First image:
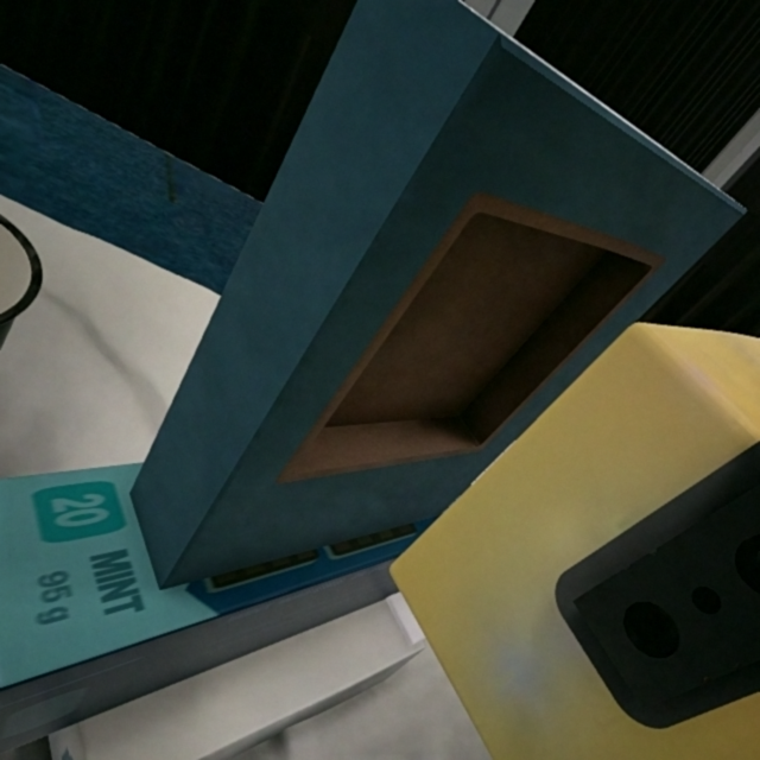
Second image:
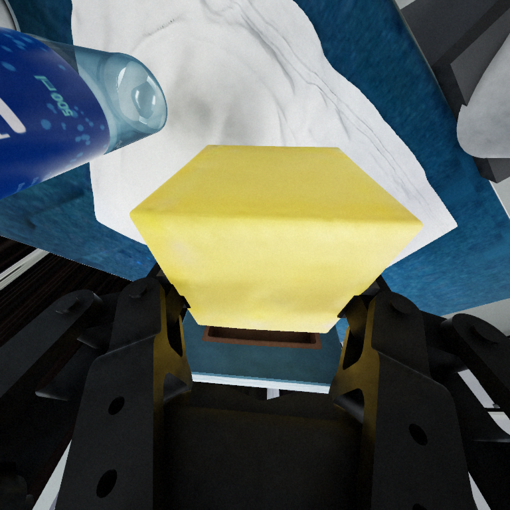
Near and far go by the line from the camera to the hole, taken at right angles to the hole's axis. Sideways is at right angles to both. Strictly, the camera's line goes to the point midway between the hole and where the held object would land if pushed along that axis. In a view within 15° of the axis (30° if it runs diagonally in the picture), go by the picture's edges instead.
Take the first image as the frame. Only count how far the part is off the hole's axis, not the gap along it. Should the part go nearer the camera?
No
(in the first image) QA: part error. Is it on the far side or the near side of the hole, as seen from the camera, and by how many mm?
Near side, 3 mm
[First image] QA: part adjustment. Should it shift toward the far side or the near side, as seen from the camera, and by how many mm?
Far side, 3 mm
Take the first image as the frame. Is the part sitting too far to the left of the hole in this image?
No
